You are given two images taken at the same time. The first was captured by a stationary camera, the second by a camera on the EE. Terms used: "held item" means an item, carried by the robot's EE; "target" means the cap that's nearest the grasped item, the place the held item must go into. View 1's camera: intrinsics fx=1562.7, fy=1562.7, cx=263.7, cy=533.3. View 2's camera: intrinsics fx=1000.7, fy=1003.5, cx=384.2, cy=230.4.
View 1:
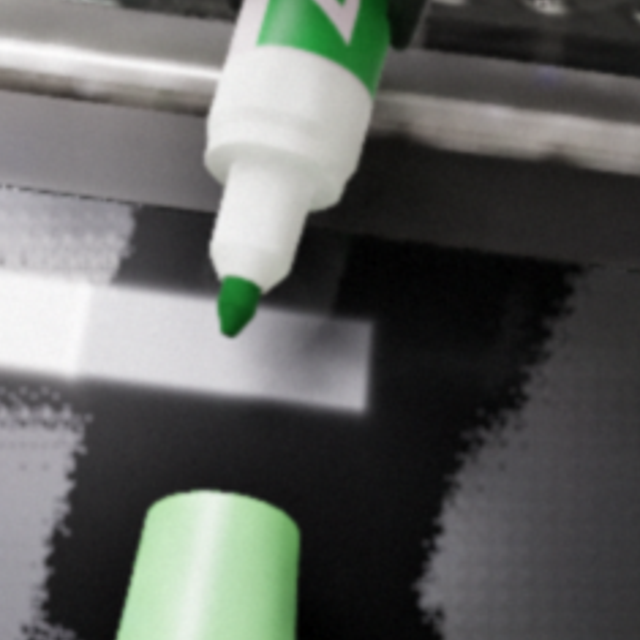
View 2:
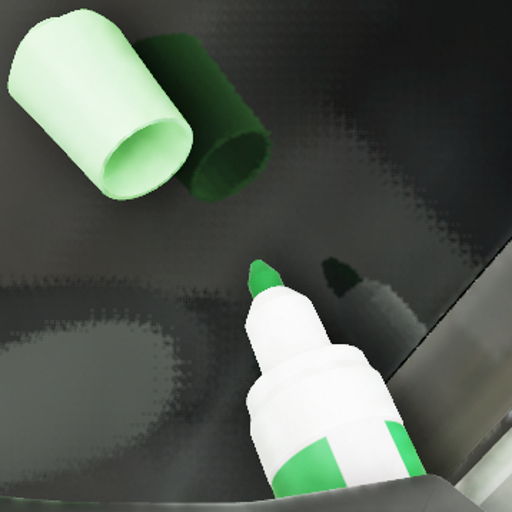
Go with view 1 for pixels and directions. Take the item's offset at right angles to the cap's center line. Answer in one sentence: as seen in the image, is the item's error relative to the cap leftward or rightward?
Its error is leftward.
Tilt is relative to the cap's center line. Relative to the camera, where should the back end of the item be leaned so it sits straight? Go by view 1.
Away from the camera
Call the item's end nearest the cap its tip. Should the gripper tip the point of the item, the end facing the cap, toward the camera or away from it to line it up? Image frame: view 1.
Toward the camera
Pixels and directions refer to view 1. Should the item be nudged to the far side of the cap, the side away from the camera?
No
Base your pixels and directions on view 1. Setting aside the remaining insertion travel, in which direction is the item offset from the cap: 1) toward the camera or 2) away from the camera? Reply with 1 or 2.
2
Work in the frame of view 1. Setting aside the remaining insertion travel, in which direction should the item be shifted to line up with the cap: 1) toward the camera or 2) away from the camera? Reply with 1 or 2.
1
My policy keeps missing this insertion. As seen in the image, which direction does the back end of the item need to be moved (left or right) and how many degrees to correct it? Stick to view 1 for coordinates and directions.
Left, 8 degrees
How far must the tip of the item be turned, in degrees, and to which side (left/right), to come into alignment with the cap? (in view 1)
8 degrees, right
